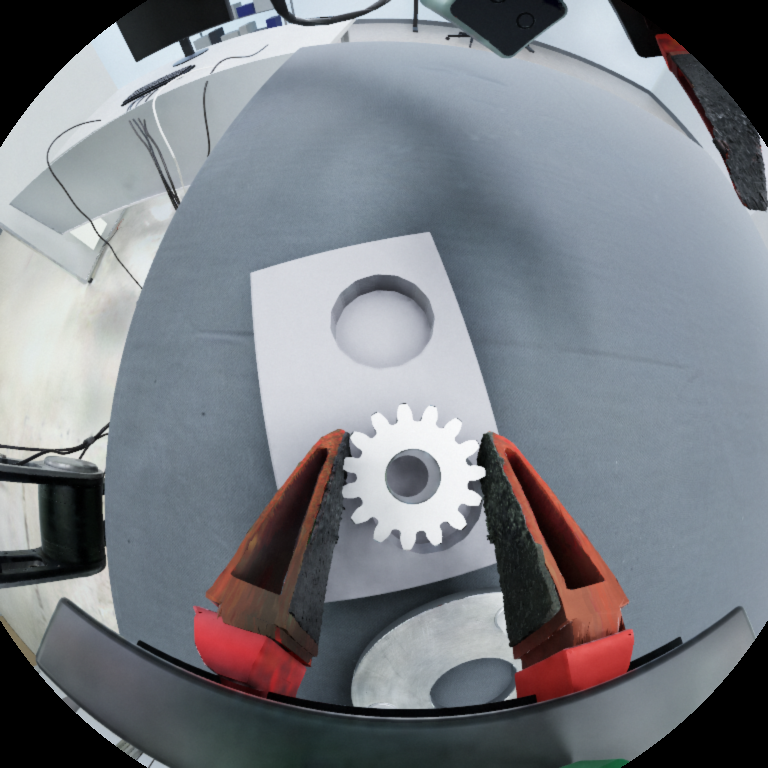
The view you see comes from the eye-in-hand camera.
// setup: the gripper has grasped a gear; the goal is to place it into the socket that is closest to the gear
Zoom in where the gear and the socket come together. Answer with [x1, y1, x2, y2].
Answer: [230, 320, 550, 640]
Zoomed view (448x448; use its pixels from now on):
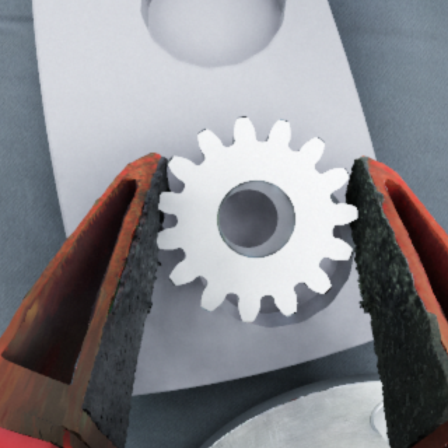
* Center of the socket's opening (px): (276, 251)
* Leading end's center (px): (248, 218)
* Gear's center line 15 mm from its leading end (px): (252, 218)
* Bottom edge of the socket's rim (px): (276, 327)
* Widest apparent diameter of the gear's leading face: 164 px
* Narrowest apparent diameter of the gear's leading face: 160 px
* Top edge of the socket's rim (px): (276, 170)
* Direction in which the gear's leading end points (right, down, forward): [0.01, 0.29, 0.96]
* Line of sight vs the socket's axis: 11°
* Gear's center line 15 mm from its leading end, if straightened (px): (252, 223)
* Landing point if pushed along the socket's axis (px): (246, 215)

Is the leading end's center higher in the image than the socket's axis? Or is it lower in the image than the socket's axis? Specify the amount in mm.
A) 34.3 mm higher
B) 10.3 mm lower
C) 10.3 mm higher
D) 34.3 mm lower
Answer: C

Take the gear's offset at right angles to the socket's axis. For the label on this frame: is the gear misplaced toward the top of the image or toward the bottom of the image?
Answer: Top

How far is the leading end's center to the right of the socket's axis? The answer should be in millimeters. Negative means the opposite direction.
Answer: -8.7

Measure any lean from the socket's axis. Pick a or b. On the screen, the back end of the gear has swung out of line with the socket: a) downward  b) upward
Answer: b

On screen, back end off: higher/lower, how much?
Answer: Higher, 4°
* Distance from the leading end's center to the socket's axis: 13.5 mm
